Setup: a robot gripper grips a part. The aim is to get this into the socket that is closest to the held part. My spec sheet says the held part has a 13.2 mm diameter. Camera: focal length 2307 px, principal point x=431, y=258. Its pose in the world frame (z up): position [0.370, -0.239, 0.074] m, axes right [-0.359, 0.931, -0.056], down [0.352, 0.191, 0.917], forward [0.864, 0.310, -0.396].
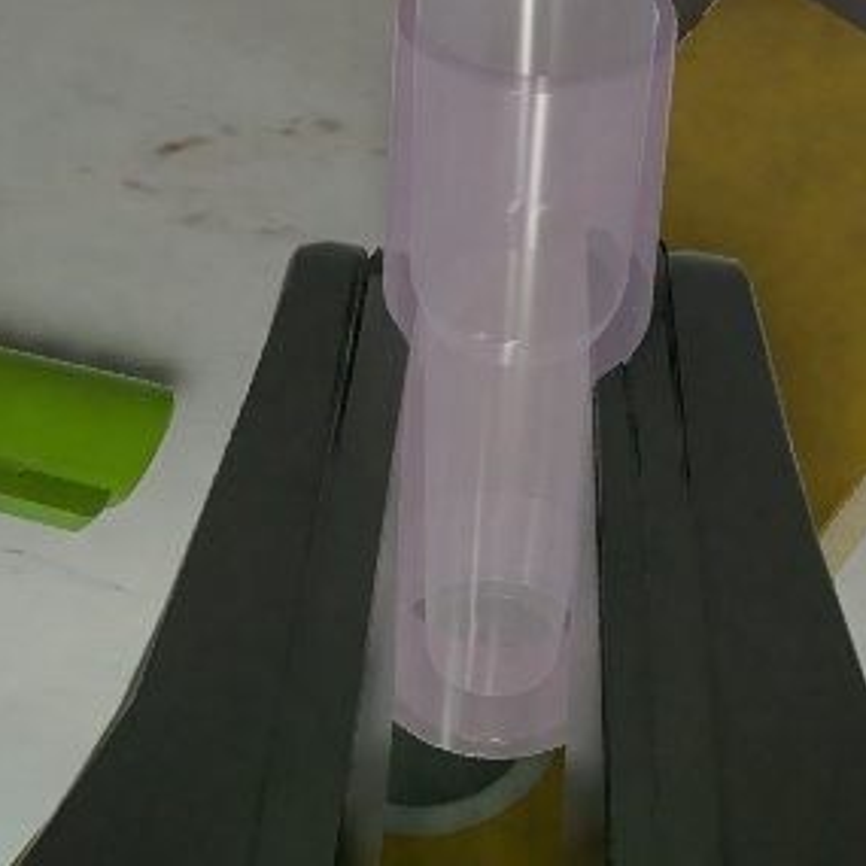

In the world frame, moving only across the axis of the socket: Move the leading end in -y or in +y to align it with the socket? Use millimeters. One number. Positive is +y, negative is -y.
-4
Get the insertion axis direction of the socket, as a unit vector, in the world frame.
[0.93, 0.38, 0.00]
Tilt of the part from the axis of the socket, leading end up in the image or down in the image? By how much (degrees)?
Down, 28°
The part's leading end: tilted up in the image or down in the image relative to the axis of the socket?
Down
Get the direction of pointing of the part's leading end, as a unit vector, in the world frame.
[0.82, 0.31, 0.47]
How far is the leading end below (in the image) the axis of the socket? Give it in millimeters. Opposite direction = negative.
0
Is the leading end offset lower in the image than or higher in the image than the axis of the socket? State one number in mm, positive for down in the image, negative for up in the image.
0
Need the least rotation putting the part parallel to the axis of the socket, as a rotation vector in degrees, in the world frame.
[-11, 26, 1]
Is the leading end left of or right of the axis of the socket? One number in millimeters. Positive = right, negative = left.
4
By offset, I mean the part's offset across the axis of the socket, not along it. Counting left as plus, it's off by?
-4 mm
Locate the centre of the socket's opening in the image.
x=419, y=678
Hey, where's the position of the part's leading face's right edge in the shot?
x=618, y=664
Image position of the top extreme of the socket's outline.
x=419, y=555
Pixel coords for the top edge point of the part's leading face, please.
x=487, y=568
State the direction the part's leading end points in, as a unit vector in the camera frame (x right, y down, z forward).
[-0.03, 0.78, 0.62]
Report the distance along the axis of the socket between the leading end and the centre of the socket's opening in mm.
Hard to tell from nearly end-on: roughly 0 to 9 mm. A side view would help.
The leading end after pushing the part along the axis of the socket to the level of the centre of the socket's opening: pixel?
x=491, y=685
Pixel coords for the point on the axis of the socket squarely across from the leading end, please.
x=416, y=654
